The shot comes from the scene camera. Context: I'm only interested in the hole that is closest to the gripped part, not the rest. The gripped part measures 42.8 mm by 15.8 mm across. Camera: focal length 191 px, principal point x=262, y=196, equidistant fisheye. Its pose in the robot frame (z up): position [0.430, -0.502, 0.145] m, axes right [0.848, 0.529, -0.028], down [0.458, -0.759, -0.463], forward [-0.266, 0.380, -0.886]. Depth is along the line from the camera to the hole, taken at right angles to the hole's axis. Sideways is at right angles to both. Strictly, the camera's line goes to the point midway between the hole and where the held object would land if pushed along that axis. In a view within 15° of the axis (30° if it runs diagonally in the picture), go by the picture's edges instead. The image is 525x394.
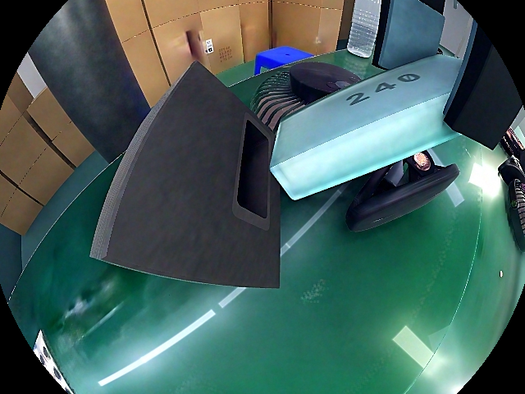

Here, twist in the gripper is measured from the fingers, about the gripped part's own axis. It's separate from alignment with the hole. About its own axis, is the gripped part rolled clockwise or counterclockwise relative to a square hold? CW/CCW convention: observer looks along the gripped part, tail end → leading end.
Clockwise
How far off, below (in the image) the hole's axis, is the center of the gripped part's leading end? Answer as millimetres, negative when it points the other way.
0.3
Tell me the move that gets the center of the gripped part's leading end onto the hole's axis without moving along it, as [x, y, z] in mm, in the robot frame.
[-0.2, 0.0, 0.3]
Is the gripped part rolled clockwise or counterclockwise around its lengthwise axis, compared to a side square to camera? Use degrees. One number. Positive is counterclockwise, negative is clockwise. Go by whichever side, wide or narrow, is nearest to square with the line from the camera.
24.6
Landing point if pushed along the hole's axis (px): x=256, y=165
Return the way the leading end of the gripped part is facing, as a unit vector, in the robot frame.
[-0.67, -0.49, -0.56]
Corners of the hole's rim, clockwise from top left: x=247, y=118, x=268, y=139, x=267, y=220, x=236, y=203
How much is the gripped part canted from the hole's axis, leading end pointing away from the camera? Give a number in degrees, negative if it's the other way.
-4.3
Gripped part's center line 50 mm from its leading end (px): x=400, y=102
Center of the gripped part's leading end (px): x=284, y=153
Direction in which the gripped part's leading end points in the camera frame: [-0.81, 0.33, 0.48]
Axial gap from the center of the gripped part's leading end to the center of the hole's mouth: 14.1 mm
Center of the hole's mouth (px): x=256, y=164
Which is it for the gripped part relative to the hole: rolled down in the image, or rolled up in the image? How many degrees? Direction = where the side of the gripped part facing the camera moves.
Up, 19.4°
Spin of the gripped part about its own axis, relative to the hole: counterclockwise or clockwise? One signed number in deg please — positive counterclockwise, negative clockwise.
-19.4
